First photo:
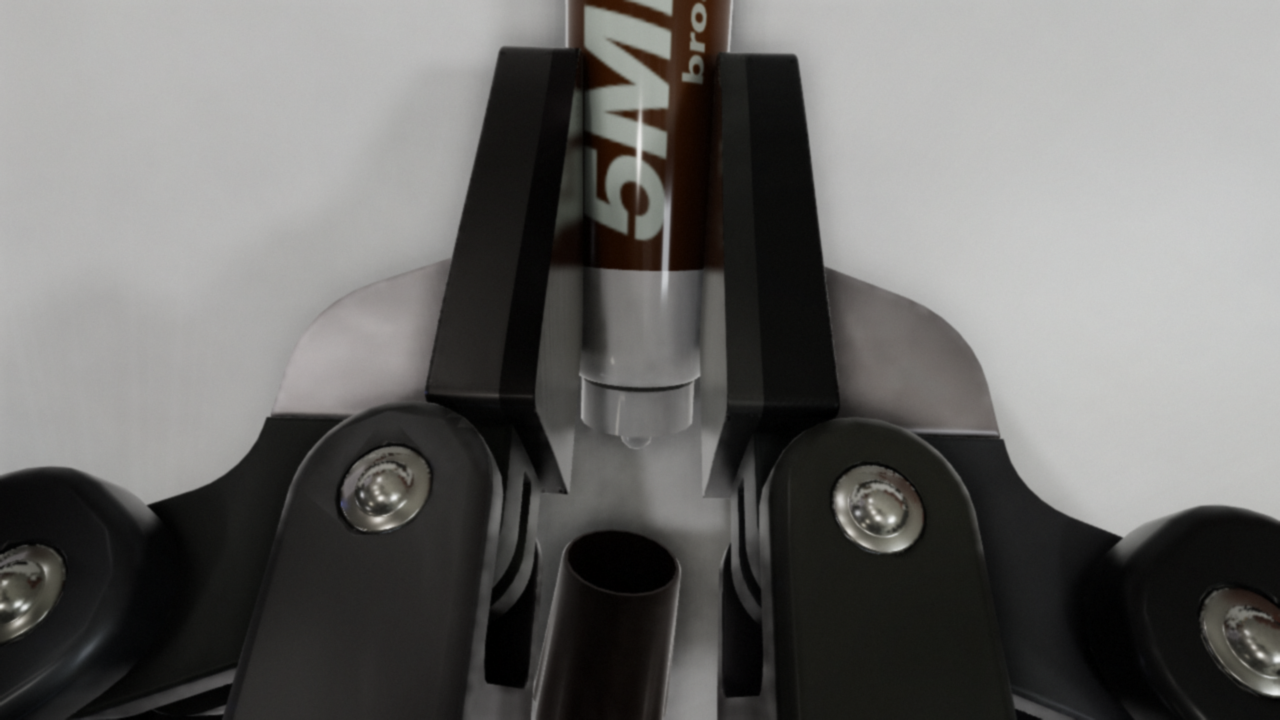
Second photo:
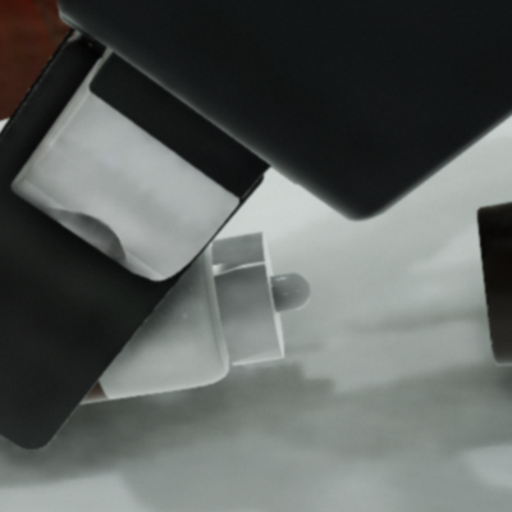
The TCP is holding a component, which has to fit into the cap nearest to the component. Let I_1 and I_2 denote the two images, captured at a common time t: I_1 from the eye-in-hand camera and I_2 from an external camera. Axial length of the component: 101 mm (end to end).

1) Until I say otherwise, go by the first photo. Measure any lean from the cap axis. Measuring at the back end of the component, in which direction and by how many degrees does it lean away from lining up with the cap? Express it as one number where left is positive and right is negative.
+7°
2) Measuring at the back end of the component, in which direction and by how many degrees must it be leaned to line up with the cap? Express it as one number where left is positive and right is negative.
-7°
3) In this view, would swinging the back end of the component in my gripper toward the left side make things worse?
Yes
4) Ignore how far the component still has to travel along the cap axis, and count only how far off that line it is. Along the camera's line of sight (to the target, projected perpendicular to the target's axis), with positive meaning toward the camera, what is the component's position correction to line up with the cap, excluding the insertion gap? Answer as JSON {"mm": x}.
{"mm": -2.1}
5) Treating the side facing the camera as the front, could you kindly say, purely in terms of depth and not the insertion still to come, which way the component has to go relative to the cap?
Toward the back
